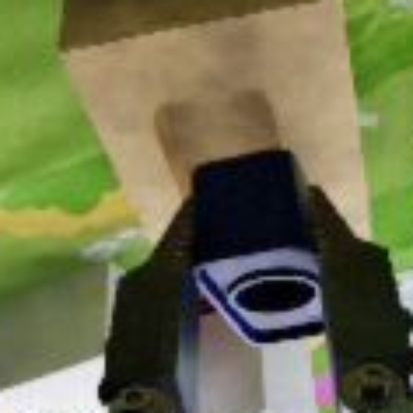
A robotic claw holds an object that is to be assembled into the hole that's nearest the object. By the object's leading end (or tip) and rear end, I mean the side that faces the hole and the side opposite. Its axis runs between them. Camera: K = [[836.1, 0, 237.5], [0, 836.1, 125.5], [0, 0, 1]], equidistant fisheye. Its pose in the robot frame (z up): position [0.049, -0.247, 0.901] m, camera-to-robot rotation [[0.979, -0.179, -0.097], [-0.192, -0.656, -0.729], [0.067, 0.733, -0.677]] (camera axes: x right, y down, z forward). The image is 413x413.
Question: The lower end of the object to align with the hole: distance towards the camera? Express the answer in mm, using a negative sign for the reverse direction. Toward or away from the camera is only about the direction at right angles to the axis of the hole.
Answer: 0
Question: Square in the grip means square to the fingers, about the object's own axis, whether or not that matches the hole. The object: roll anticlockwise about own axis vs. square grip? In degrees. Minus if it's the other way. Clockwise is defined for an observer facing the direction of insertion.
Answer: 11
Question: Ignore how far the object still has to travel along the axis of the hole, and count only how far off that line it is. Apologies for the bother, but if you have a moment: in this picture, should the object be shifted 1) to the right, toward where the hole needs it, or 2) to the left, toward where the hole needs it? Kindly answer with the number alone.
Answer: 2
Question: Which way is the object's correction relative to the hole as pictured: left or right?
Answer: Left
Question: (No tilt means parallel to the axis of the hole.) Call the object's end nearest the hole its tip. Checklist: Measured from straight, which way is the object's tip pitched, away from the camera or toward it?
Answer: The tip is pitched 6° toward the camera.
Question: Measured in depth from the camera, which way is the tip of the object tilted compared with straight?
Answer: Toward the camera
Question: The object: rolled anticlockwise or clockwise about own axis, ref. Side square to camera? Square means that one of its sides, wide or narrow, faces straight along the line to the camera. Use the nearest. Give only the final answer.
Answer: Anticlockwise
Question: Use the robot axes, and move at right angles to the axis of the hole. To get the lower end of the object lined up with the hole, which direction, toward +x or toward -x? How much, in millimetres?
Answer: 8 mm -x
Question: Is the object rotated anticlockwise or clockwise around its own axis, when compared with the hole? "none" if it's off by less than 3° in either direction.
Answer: Anticlockwise
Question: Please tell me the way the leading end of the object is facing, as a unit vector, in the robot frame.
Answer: [0.03, 0.11, -0.99]
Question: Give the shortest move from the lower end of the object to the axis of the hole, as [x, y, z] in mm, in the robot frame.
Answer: [-7.9, 1.0, 0.0]
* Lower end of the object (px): (266, 204)
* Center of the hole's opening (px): (228, 168)
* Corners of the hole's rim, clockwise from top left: (145, 107), (266, 84), (298, 218), (197, 235)
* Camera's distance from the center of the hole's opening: 19.8 cm
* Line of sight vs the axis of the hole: 50°
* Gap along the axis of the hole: 12 mm
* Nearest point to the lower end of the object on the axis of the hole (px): (231, 207)
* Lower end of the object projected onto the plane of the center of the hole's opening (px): (262, 164)
